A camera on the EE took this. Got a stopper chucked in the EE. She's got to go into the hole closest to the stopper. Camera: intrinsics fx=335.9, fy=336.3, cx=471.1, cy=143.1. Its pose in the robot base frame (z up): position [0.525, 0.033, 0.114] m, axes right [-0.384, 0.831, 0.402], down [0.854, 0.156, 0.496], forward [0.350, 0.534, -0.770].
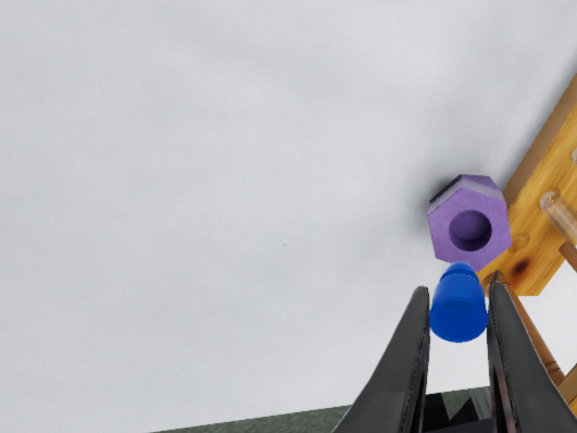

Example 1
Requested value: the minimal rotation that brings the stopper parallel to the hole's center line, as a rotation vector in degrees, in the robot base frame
[4, -10, -5]
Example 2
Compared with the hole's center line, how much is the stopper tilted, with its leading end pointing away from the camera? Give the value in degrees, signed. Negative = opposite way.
-11.9
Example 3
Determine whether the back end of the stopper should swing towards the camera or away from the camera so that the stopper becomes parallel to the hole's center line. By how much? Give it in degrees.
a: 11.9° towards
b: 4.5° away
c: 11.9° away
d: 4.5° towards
a
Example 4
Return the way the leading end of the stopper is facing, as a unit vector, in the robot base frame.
[0.05, 0.44, -0.90]
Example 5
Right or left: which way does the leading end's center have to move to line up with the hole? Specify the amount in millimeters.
right, 4 mm
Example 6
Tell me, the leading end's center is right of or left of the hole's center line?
left
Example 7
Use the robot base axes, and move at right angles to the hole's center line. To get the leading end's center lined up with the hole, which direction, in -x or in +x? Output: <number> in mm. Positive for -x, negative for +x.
+4
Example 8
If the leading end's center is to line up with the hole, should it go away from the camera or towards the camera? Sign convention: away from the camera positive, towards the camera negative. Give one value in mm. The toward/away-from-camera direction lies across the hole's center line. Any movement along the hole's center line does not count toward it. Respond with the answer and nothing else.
-3
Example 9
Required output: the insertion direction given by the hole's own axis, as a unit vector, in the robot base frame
[0.25, 0.49, -0.84]
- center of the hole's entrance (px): (470, 230)
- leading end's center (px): (459, 270)
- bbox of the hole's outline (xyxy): [448, 209, 491, 251]
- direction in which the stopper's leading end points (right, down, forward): [-0.02, -0.33, 0.94]
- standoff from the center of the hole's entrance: 27 mm
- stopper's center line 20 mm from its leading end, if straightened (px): (459, 307)
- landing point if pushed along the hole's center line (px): (460, 237)
